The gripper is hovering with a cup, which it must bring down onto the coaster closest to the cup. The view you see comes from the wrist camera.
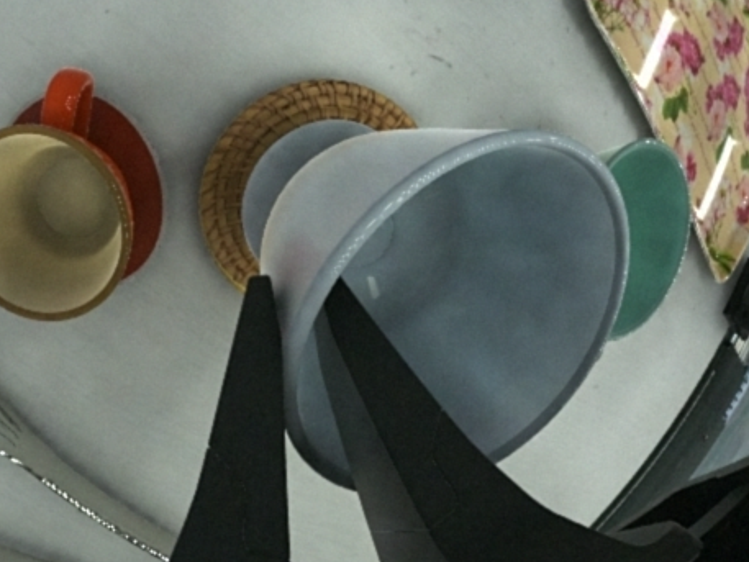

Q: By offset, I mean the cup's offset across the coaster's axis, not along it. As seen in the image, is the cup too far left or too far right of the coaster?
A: Too far left
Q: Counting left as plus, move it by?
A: -7.1 mm
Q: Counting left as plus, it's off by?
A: 7.1 mm
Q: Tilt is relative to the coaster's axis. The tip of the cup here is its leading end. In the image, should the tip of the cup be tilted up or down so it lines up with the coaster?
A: down
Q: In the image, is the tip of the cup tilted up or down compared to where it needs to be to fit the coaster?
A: up
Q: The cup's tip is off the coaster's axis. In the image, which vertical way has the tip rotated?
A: Up
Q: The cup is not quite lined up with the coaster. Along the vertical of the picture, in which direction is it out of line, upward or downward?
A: Upward
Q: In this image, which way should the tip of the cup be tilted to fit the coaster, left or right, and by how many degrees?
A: Right, 5.2 degrees
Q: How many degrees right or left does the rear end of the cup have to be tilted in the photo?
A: 5.2° left.
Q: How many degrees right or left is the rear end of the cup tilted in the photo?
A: 5.2° right.
